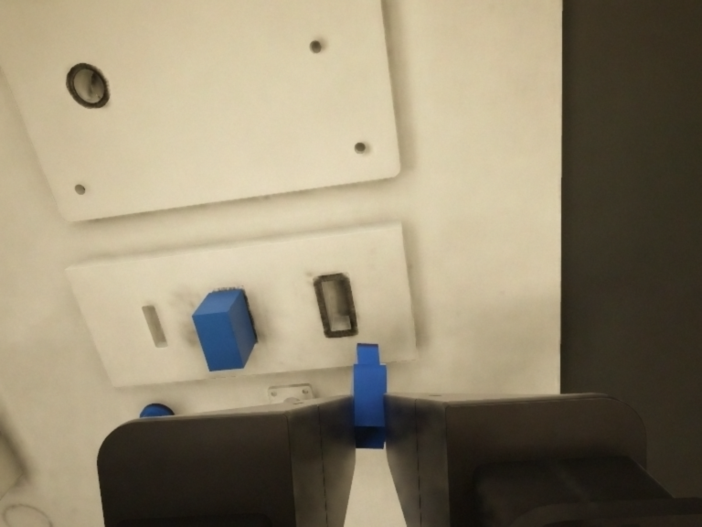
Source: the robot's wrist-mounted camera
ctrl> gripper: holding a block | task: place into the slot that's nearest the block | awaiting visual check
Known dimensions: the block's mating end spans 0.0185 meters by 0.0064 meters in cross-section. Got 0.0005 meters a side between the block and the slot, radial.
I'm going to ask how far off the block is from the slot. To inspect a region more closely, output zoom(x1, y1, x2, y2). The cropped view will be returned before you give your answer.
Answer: zoom(260, 250, 510, 500)
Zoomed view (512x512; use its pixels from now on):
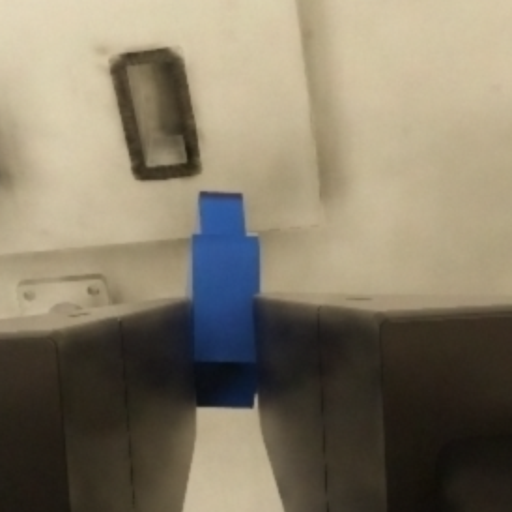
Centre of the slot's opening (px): [157, 116]
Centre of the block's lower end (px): [215, 236]
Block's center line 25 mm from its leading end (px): [223, 375]
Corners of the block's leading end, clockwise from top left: [199, 191], [242, 192], [229, 277], [189, 276]
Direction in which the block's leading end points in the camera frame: [-0.02, -0.57, 0.82]
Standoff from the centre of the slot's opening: 17 mm
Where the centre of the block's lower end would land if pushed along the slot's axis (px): [219, 176]
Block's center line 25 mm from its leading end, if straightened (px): [206, 348]

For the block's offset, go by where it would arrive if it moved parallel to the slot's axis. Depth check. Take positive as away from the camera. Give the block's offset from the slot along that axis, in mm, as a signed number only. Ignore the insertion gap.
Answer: +10

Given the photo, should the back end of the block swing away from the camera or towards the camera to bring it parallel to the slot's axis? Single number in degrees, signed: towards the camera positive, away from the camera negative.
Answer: 11

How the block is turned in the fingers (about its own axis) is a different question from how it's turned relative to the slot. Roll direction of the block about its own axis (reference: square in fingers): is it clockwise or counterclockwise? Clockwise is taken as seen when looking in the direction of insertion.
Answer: Clockwise

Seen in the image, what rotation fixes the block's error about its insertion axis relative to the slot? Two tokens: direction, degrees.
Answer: anticlockwise 14

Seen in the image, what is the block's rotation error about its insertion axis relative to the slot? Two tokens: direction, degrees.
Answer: clockwise 14

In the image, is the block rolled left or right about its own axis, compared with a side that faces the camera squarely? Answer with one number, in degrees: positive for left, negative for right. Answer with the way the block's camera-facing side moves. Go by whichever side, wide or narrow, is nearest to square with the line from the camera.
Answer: -8
